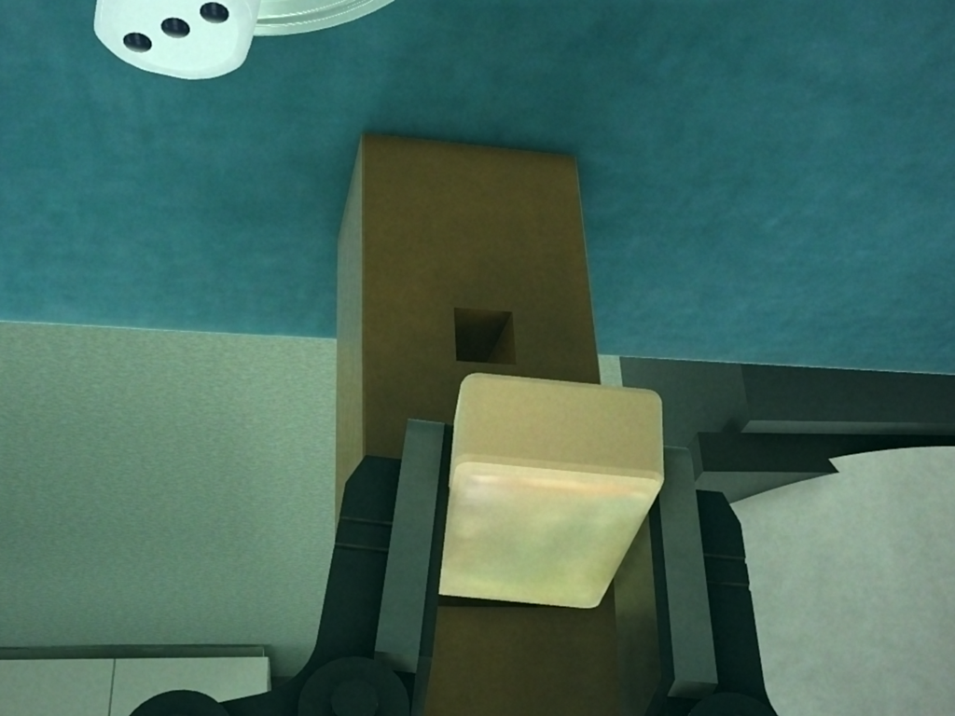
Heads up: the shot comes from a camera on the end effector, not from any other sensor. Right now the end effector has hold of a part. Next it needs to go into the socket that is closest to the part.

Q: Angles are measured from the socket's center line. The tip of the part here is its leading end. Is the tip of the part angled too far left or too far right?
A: Too far right
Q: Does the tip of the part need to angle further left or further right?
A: Further left
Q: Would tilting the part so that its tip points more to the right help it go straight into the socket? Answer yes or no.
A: no
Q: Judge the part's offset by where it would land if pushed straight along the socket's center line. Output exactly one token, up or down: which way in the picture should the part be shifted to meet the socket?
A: up
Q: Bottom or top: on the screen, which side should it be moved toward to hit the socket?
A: top
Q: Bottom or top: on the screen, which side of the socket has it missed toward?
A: bottom
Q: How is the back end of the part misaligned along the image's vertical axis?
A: Tilted up
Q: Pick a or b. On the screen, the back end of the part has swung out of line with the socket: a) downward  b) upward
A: b
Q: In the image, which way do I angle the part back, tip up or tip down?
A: Tip up
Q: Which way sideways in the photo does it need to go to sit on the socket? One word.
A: right
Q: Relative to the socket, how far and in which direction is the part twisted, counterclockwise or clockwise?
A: It's twisted 8° clockwise.
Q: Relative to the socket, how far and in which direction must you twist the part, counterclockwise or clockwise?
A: Twist it 8° counterclockwise.
